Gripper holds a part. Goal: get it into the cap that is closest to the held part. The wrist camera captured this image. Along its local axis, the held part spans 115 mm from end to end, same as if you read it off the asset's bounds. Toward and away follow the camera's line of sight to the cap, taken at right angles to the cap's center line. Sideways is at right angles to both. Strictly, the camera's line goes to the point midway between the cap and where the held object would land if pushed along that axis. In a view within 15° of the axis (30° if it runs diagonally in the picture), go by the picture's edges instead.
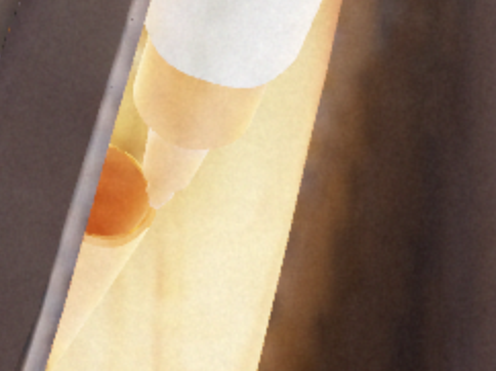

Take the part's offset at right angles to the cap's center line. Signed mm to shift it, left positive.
5.5 mm
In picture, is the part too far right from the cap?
Yes
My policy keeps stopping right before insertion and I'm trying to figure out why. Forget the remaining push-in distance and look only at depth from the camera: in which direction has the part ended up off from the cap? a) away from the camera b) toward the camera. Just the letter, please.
b
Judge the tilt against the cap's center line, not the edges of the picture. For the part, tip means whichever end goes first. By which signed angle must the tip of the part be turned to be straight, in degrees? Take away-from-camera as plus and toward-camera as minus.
-6°
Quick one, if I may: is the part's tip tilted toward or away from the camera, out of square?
Away
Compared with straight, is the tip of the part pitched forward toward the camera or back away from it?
The tip is pitched back away from the camera.
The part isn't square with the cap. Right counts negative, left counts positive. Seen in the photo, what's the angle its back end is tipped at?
8°
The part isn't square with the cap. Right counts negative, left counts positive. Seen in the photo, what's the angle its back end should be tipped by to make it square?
-8°
